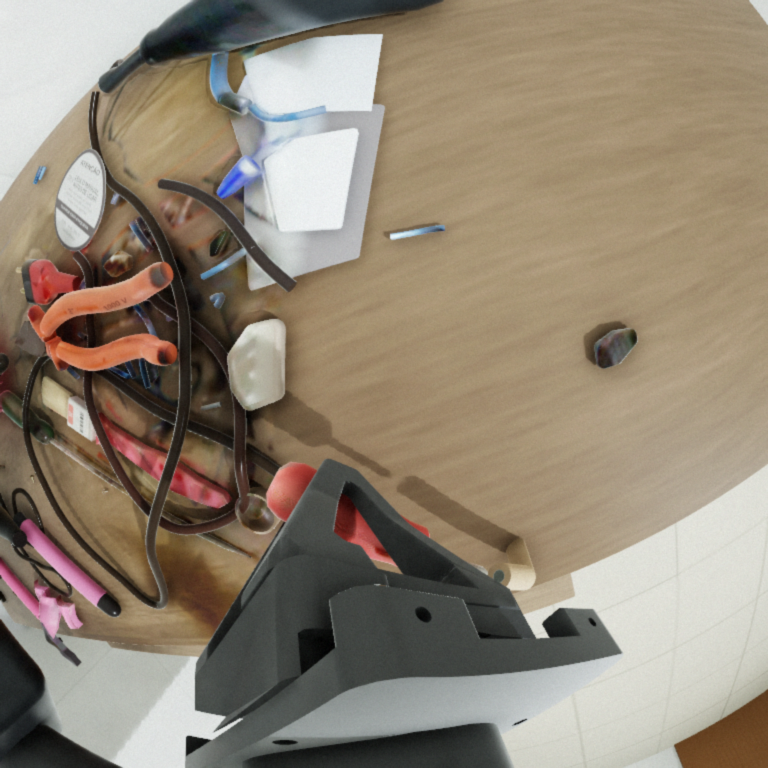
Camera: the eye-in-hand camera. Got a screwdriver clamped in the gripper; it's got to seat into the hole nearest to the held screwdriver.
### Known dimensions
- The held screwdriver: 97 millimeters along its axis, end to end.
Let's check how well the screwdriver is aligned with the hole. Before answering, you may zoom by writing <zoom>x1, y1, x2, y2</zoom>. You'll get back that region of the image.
<zoom>440, 530, 540, 630</zoom>
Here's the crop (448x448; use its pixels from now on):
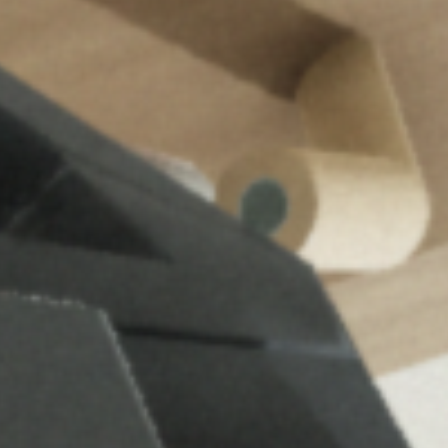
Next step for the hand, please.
Swing the screwdriver's rear end 12° down in the image and 20° toward the camera, pivoting on its leading end. Move the screwdriver 0.7 mm down in the image and 2.7 mm toward the camera. Then guide it straight in.
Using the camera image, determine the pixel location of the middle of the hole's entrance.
[263, 207]
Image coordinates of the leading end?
[210, 196]
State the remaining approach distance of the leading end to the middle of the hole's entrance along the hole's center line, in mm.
5.6 mm
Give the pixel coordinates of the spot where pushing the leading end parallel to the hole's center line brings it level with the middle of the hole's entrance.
[240, 199]
